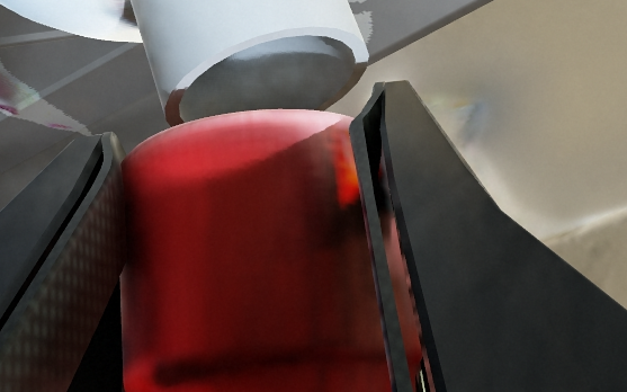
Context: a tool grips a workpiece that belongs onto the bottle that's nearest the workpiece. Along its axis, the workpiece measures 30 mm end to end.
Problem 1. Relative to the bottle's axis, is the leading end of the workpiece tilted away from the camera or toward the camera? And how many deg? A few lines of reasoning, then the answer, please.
If it were straight, the workpiece would be seen about 66° from end-on
It's seen about 71° from end-on
Its tail end leans 71 - 66 = 5° away from the camera, so its leading end points toward the camera
Answer: Toward, 5°

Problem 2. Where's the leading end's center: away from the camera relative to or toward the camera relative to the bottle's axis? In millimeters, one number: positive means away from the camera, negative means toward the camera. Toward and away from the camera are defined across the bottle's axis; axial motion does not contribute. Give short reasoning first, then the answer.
Leading end at [256, 155], bottle at [268, 88]
Gap along the axis ≈ 7.1 mm
Pushed straight on, it lands at [236, 96]
Its miss has a component of 2.7 px toward the camera
Scale that way ≈ 4.31 px/mm
Offset = 2.7 / 4.31 = 0.6 mm
Answer: -0.6

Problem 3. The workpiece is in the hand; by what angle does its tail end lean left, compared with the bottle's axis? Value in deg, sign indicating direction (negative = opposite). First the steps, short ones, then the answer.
Leading end at [256, 155]
20 mm back along its center line: [274, 355]
If it were straight, that would be at [318, 341]
The difference has a component of 47.4 px left
At about 10.7 px/mm, that's 47.4 / 10.7 = 4.4 mm
Its tail end leans asin(4.4 / 20) = 13° that way, so its leading end points right
Answer: 13

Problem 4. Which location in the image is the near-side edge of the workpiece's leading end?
[234, 106]

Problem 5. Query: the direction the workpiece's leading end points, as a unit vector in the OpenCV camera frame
[-0.11, -0.90, 0.43]

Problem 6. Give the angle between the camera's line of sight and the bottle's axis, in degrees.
63°
